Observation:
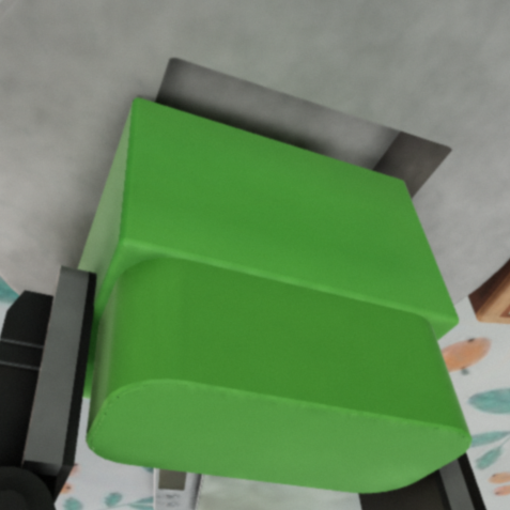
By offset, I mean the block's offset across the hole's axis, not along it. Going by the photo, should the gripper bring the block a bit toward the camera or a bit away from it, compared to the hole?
A bit toward the camera, 3.4 mm.
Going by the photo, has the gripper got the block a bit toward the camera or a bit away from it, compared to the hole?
A bit away from the camera, 3.4 mm.
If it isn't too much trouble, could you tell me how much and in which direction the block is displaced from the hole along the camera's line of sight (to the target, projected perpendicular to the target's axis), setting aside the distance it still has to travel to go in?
3.4 mm away from the camera
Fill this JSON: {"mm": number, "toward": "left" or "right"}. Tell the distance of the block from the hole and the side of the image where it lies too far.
{"mm": 8.9, "toward": "left"}
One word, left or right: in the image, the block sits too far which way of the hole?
left
